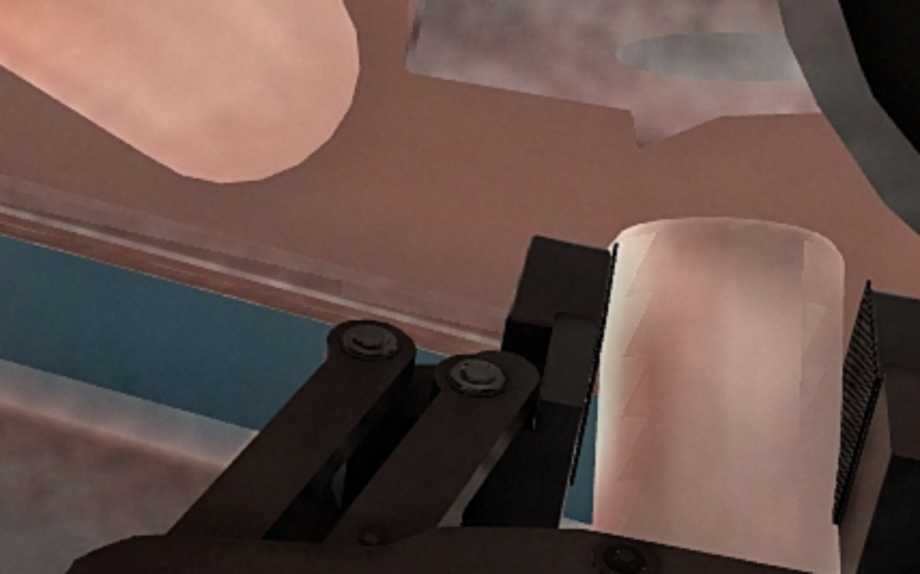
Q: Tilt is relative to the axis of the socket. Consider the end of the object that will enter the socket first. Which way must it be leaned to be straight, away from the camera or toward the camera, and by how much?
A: Toward the camera, 7.1°

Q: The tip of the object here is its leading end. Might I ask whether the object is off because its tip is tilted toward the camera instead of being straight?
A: No

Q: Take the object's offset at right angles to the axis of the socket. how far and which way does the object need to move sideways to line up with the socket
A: 0.7 mm right

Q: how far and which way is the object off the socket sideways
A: 0.7 mm left

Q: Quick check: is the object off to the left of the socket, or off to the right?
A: It's off to the left.
